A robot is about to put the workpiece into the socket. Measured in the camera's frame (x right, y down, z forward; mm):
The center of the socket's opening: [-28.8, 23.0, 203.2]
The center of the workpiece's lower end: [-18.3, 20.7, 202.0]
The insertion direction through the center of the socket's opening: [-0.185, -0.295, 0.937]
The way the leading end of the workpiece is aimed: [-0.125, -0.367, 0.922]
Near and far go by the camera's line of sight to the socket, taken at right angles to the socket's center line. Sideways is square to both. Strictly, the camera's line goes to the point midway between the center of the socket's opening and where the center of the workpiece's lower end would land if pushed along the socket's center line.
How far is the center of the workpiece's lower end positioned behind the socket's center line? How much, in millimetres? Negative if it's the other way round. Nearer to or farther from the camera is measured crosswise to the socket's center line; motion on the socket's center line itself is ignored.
-1.1

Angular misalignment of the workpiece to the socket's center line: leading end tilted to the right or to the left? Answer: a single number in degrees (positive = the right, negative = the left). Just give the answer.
4

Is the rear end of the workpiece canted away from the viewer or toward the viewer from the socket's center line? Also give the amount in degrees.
4° away

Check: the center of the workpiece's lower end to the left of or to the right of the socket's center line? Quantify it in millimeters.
10.5 mm right
